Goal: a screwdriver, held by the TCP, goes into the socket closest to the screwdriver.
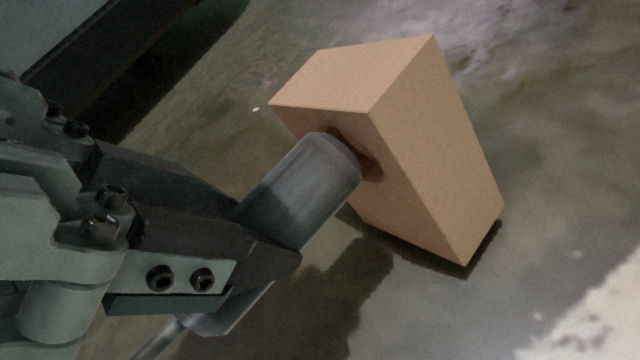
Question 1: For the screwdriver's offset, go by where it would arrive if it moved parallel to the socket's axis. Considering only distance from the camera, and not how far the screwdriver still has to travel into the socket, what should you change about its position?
Move it farther from the camera
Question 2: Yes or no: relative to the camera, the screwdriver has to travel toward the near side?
No
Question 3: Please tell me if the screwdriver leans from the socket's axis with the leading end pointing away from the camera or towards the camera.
Towards
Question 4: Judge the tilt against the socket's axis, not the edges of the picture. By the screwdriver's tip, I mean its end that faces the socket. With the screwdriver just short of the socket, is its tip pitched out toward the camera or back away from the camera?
Out toward the camera
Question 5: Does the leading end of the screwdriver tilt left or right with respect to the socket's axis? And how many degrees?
Right, 4 degrees
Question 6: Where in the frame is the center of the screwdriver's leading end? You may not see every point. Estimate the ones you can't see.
(341, 151)
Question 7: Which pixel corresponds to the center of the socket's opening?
(349, 155)
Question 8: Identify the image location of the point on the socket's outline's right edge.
(382, 182)
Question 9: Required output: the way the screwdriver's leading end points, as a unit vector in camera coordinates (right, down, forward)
[0.68, -0.71, 0.17]
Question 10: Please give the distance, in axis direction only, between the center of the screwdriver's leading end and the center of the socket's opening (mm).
2 mm
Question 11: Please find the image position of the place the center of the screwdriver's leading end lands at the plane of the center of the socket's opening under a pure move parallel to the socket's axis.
(345, 147)
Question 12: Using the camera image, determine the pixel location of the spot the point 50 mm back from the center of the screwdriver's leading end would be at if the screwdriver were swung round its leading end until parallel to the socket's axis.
(251, 259)
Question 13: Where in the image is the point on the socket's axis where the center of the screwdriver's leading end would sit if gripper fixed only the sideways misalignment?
(346, 159)
